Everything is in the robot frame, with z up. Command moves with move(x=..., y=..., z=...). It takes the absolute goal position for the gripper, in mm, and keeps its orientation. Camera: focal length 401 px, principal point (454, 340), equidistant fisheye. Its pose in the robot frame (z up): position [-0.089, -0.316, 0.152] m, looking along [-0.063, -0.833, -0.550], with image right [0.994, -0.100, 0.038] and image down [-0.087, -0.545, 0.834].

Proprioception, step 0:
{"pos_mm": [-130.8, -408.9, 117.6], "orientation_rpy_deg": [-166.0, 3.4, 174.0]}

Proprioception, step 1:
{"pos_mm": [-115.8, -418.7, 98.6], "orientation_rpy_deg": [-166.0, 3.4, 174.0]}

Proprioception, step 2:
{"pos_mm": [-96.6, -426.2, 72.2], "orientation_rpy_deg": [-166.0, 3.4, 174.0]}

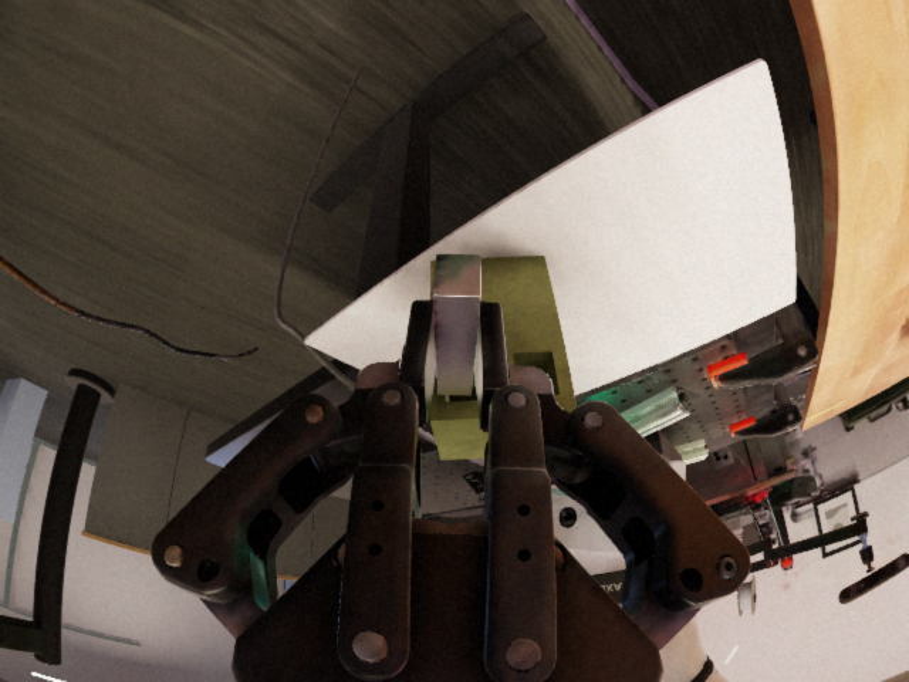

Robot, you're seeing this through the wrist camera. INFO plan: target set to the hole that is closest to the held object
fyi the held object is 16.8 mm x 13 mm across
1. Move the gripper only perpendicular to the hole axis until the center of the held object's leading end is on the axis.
move(x=-92.5, y=-426.4, z=70.9)
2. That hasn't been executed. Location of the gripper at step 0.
[-130.8, -408.9, 117.6]
